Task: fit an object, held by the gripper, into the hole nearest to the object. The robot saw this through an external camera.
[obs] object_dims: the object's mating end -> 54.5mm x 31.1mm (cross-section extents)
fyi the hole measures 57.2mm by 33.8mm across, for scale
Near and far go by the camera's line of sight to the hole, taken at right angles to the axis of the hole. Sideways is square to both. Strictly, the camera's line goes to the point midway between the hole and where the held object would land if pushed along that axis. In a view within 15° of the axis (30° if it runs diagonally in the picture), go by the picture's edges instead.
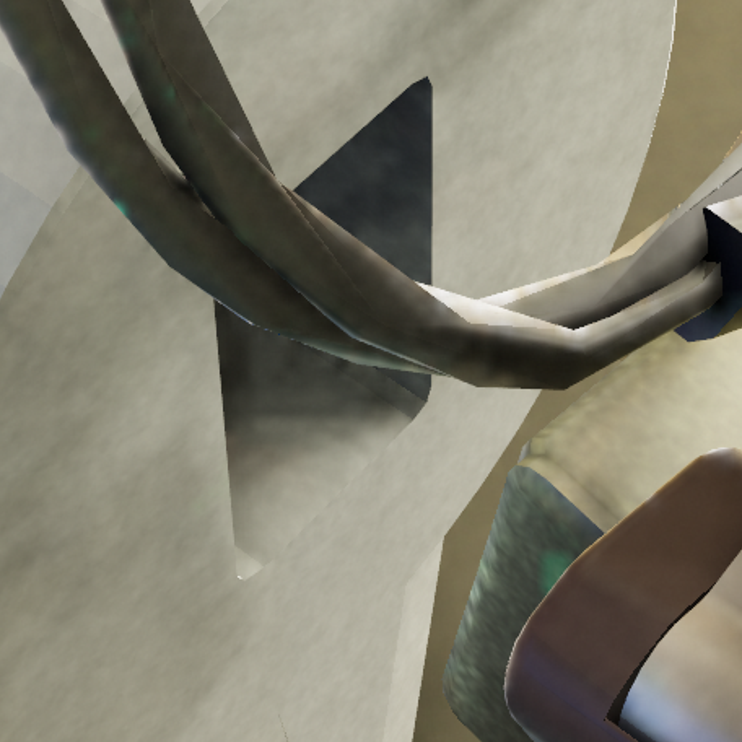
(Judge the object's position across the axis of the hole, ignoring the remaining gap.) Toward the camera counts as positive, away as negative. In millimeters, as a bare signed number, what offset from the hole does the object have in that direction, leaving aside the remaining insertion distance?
-3

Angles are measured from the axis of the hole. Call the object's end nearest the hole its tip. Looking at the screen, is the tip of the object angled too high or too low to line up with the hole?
Too high

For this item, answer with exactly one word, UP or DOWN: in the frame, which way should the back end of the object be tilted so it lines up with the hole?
UP

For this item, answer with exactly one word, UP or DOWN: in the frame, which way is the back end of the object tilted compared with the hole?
DOWN

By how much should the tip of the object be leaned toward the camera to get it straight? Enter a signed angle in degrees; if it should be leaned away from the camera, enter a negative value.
-5°

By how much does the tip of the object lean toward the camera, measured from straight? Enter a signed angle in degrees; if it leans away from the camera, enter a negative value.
5°
